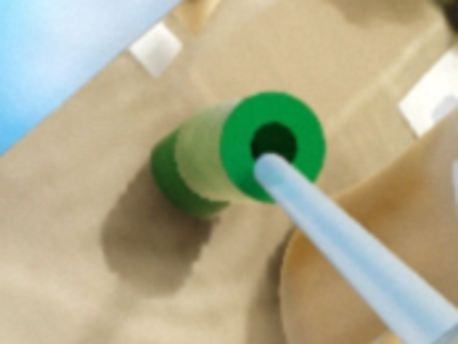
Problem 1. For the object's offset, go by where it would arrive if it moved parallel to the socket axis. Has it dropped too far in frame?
Yes

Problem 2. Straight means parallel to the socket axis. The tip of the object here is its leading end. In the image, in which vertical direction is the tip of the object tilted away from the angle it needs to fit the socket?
Up

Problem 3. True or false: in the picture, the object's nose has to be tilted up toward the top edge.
False

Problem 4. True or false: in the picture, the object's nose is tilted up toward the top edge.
True

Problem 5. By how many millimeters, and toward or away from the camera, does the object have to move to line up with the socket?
3 mm away from the camera.

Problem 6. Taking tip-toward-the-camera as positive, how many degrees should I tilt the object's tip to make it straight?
10 degrees

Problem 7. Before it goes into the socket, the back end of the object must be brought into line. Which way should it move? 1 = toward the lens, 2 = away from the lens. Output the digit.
2
